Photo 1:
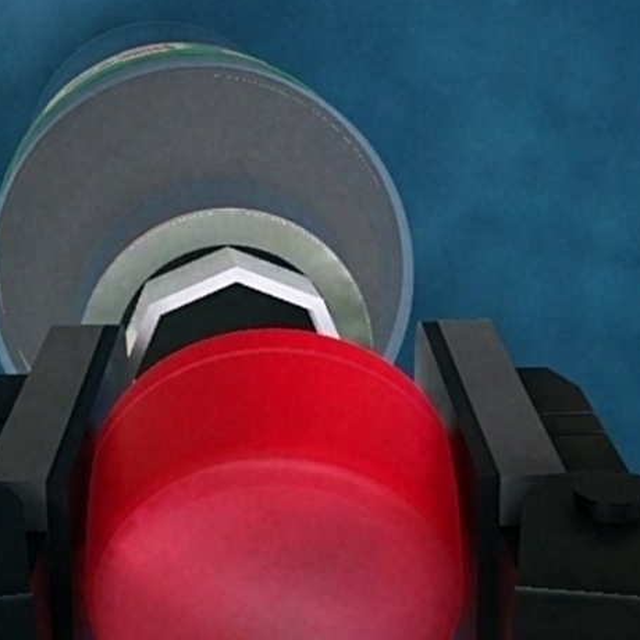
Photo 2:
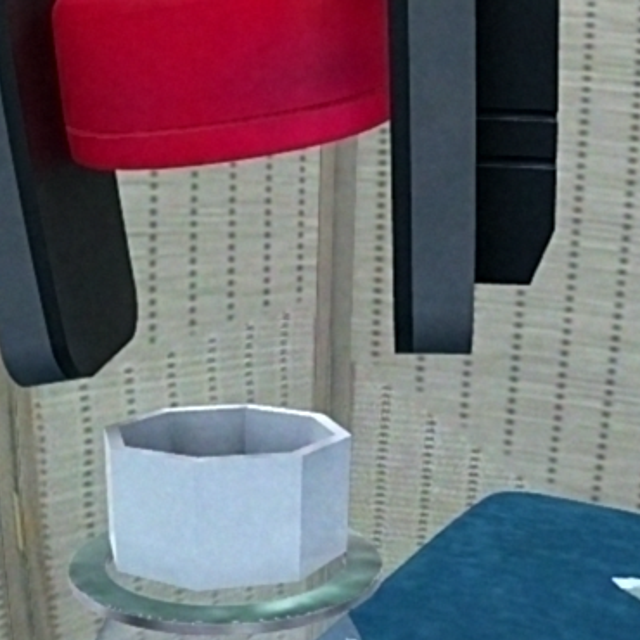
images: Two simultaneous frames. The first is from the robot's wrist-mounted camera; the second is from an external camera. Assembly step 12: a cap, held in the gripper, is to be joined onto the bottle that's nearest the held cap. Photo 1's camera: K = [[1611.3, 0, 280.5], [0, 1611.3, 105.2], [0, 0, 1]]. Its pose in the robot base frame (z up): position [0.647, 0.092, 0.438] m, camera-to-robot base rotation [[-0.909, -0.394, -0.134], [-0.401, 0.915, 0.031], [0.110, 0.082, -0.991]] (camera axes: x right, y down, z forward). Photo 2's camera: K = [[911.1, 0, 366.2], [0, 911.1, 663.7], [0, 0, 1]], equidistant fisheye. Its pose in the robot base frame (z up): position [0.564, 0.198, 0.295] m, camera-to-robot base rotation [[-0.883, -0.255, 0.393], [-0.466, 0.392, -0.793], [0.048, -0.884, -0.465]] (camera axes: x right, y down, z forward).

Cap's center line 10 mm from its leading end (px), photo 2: (221, 22)
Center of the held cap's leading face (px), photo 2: (234, 122)
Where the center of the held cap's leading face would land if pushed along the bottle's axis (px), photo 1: (242, 388)
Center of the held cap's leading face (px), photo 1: (272, 480)
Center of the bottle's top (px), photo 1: (237, 387)
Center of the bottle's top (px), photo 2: (224, 429)
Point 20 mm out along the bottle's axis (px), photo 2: (226, 229)
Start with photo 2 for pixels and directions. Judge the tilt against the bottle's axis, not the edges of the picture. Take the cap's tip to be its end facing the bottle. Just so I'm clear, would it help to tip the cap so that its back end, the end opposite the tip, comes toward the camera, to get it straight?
No
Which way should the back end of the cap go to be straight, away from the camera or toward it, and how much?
Away from the camera, 19 degrees.
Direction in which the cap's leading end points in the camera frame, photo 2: [0.07, 0.68, 0.73]
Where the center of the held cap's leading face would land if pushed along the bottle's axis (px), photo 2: (228, 429)
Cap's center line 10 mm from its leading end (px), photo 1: (273, 559)
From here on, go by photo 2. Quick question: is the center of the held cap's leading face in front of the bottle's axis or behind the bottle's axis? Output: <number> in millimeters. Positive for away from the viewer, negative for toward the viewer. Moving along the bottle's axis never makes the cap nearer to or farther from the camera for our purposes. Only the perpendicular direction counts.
0
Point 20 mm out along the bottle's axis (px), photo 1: (255, 443)
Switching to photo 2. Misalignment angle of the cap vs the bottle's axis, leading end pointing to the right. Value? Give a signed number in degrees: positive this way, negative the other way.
9
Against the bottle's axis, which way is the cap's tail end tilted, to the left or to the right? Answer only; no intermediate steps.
Left
